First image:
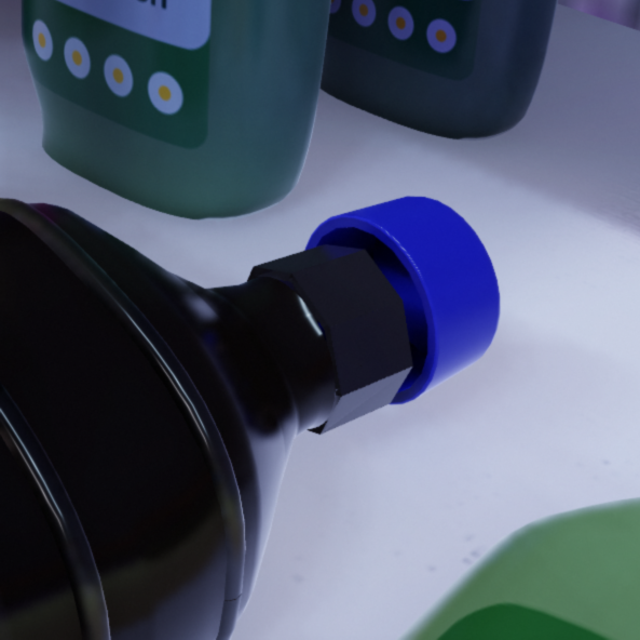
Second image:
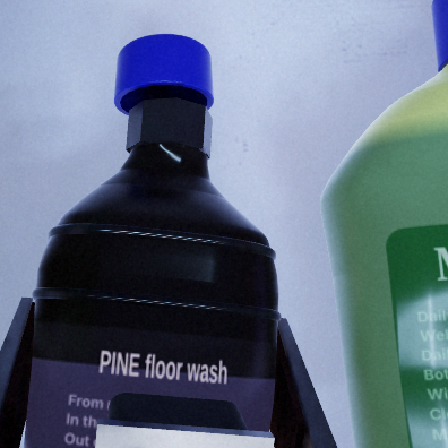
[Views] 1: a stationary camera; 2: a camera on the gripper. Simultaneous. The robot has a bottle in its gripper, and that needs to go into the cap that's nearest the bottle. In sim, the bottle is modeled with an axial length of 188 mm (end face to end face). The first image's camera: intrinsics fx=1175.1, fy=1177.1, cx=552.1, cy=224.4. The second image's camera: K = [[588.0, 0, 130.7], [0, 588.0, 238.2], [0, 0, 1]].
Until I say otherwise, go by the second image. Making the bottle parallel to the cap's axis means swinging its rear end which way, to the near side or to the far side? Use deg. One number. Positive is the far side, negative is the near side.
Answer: 0
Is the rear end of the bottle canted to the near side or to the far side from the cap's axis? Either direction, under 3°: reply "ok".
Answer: ok
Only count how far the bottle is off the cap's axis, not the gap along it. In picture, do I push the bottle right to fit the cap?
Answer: No
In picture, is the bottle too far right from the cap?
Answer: Yes
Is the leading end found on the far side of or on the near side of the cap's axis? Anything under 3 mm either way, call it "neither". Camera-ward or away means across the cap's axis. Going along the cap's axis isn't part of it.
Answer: neither
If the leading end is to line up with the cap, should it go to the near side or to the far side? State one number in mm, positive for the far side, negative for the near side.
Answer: 0.2
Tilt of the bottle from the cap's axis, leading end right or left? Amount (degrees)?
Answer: 4° right
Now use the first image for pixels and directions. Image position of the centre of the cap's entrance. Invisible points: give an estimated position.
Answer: (365, 311)
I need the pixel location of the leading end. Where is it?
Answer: (358, 323)
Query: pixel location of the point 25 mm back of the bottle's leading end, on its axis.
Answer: (219, 374)
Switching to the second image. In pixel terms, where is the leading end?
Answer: (170, 114)
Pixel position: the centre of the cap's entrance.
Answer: (163, 103)
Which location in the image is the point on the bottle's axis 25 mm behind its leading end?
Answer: (164, 188)
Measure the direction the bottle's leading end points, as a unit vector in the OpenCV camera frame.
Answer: [0.09, -0.98, 0.17]
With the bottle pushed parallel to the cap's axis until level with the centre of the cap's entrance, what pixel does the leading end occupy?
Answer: (171, 103)
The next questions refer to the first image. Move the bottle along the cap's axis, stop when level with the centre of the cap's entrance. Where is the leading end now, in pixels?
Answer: (375, 315)
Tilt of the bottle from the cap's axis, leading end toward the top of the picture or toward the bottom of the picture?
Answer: Down
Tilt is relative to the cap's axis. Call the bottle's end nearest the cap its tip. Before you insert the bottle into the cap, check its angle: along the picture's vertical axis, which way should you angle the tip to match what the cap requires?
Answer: Up
